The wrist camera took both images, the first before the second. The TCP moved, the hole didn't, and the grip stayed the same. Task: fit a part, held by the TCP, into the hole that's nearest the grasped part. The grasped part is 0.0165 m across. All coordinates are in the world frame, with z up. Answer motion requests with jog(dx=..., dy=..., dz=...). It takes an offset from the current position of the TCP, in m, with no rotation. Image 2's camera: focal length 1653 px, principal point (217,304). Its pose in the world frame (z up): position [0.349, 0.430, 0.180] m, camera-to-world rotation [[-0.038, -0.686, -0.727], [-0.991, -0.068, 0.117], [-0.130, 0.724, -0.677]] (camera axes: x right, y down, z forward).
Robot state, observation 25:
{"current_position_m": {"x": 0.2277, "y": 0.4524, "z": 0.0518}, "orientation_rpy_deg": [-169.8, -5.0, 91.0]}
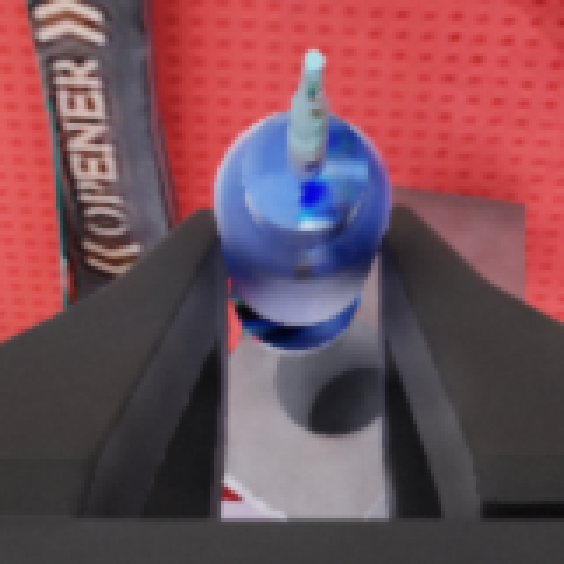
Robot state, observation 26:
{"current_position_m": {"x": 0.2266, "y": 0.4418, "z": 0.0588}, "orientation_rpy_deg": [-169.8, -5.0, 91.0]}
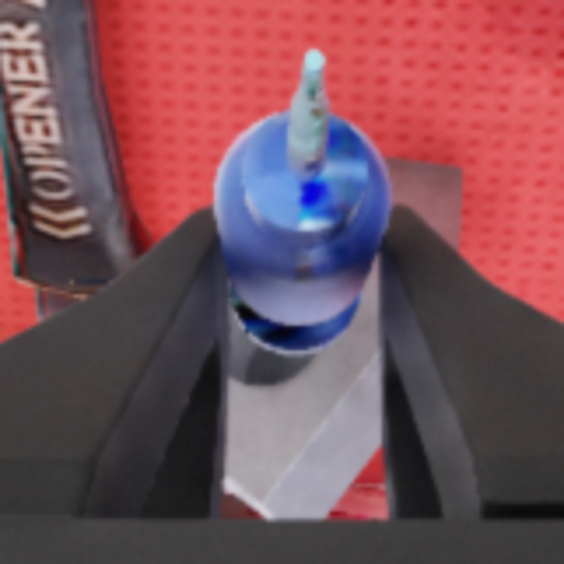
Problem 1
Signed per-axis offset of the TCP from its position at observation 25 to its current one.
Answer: {"x": -0.0011, "y": -0.0106, "z": 0.0070}

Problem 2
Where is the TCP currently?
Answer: {"x": 0.2266, "y": 0.4418, "z": 0.0588}
